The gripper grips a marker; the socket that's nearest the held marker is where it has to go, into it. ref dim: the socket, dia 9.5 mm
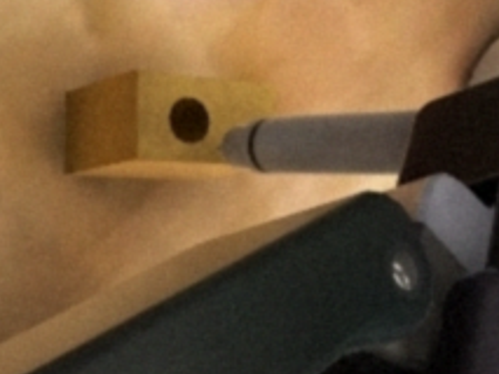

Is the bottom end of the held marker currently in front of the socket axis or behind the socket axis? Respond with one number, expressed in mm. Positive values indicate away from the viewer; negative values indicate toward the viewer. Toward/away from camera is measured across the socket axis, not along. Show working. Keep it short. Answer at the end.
Leading end at [217, 148], socket at [189, 120]
Gap along the axis ≈ 4.1 mm
Pushed straight in, it lands at [205, 150]
Its miss has a component of 9.4 px away from the viewer
Scale that way ≈ 4.24 px/mm
Offset = 9.4 / 4.24 = 2.2 mm
So: +2.2
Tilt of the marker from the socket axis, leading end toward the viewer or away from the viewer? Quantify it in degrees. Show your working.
Leading end at [217, 148]
50 mm back along its center line: [398, 139]
If it were straight, that would be at [391, 113]
The difference has a component of 2.0 px away from the viewer
At about 4.4 px/mm, that's 2.0 / 4.4 = 0.5 mm
Its rear end leans asin(0.5 / 50) = 1° that way, so its leading end points toward the viewer
So: Toward, 1°
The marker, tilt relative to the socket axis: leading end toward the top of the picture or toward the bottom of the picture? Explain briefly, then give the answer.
Leading end at [217, 148]
50 mm back along its center line: [398, 139]
If it were straight, that would be at [391, 113]
The difference has a component of 26.5 px toward the bottom of the picture
At about 6.12 px/mm, that's 26.5 / 6.12 = 4.3 mm
Its rear end leans asin(4.3 / 50) = 5° that way, so its leading end points toward the top of the picture
So: Up
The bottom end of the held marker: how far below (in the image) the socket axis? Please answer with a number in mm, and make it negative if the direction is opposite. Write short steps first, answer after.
Leading end at [217, 148], socket at [189, 120]
Gap along the axis ≈ 4.1 mm
Pushed straight in, it lands at [205, 150]
Its miss has a component of 33.5 px toward the bottom of the picture
Scale that way ≈ 5.03 px/mm
Offset = 33.5 / 5.03 = 6.7 mm
So: +6.7
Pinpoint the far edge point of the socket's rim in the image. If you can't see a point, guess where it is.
[209, 116]
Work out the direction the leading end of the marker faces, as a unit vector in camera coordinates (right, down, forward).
[-0.69, 0.08, 0.71]
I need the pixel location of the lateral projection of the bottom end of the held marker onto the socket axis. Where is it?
[200, 117]
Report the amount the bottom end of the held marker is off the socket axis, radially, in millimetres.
7.0 mm
